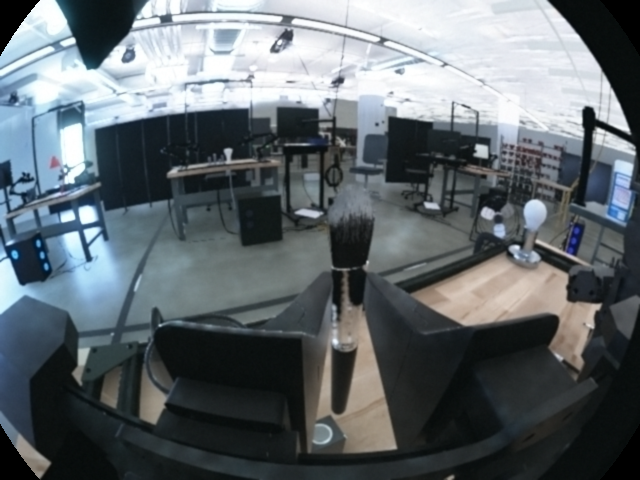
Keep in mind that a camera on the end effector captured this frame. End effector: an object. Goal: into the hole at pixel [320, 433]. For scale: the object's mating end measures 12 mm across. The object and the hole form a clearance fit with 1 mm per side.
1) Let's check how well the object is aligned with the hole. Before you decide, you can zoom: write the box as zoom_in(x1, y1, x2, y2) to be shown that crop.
zoom_in(280, 370, 380, 470)
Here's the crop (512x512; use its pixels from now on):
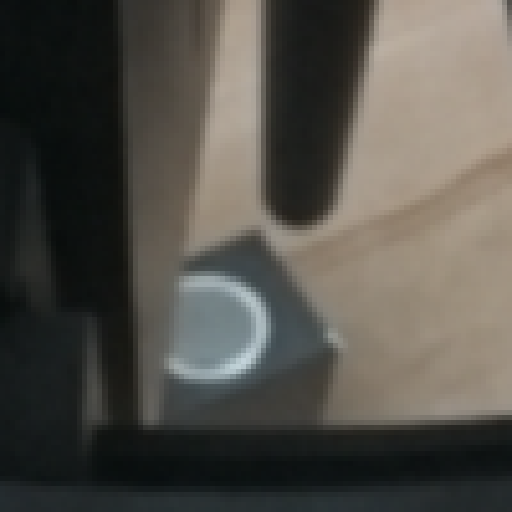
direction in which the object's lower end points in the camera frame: [0.00, 0.92, 0.39]
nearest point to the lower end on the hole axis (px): (206, 289)
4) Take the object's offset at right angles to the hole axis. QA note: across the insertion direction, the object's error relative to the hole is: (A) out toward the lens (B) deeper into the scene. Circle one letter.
B
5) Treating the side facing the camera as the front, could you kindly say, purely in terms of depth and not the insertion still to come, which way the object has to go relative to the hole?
Toward the front
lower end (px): (298, 211)
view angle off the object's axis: 28.4 degrees
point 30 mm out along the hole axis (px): (208, 232)
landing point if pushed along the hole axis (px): (292, 251)
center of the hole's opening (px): (205, 326)
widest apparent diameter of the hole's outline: 102 px
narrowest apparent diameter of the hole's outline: 84 px
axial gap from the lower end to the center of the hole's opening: 12.9 mm
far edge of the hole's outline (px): (210, 284)
